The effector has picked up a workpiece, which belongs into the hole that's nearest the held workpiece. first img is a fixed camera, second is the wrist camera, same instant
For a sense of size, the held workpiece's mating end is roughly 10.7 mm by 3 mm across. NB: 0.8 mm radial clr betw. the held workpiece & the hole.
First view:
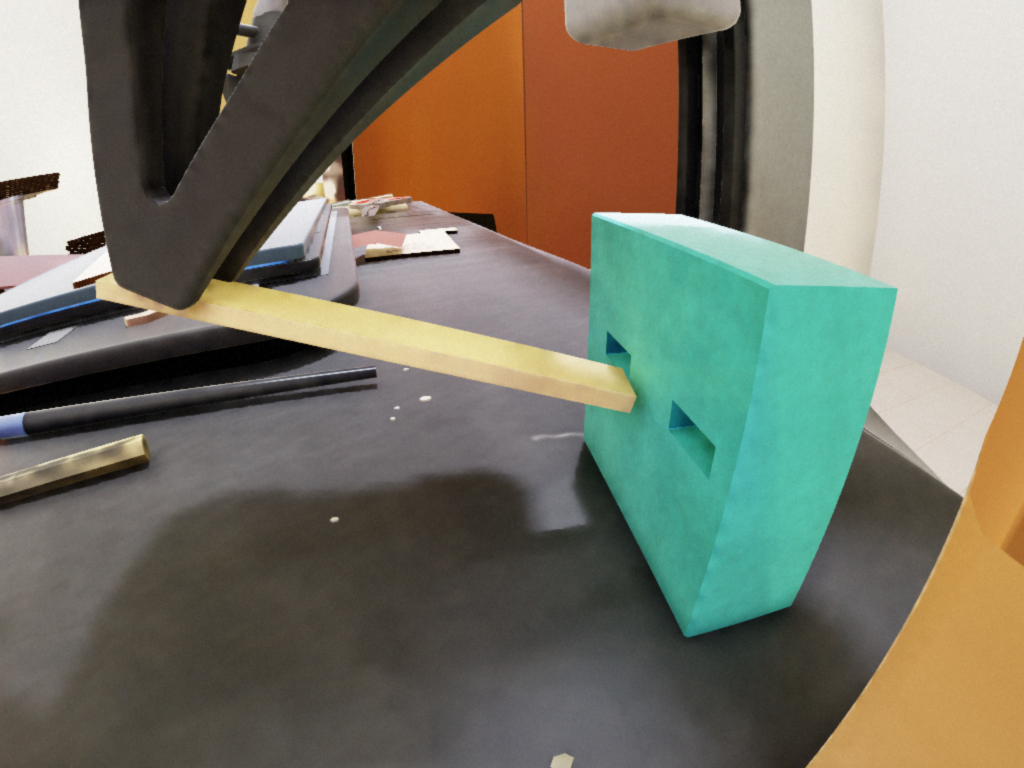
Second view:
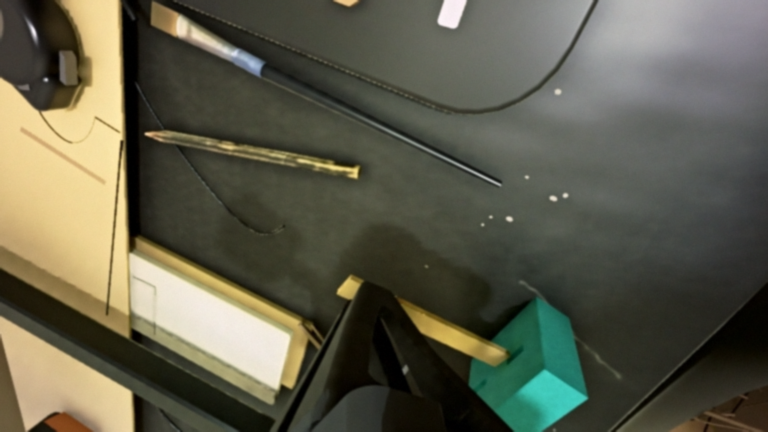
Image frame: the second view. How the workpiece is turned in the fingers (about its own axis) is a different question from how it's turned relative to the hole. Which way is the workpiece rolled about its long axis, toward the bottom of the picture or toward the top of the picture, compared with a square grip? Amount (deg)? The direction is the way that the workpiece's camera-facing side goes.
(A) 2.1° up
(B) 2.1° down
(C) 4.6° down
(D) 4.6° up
C

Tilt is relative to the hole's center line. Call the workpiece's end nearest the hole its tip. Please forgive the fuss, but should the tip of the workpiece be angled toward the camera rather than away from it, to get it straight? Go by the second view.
Yes

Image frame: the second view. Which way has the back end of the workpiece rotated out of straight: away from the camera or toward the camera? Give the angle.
Toward the camera, 15.9°

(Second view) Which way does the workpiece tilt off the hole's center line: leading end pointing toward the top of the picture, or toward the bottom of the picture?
Up

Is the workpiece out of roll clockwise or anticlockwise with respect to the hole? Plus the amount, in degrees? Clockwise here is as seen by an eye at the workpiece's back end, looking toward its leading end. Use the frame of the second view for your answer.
2.2° clockwise

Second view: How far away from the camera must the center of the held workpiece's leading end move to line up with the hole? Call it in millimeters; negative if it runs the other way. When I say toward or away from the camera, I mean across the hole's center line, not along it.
-7.0

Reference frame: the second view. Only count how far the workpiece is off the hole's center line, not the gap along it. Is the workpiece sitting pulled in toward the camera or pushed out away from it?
Pushed out away from the camera, 7.0 mm.
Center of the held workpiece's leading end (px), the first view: (627, 390)
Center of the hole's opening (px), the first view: (617, 354)
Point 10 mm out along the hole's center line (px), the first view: (562, 358)
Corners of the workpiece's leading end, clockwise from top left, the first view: (622, 368), (640, 397), (633, 414), (616, 383)
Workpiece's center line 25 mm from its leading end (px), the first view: (477, 355)
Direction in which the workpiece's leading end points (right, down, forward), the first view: [0.96, 0.21, 0.19]
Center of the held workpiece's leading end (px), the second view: (502, 359)
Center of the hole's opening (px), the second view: (515, 354)
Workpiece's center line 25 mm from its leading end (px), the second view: (461, 339)
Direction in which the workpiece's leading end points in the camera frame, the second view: [0.85, 0.46, 0.24]
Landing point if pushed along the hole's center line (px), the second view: (504, 360)
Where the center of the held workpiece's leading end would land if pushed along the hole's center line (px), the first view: (632, 389)

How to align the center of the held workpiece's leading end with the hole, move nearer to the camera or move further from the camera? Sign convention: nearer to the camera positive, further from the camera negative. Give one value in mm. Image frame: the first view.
-6.1

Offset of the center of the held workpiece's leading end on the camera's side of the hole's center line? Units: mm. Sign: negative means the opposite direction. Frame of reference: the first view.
6.1

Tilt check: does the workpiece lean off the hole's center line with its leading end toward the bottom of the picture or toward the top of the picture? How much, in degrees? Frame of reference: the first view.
16.8° down
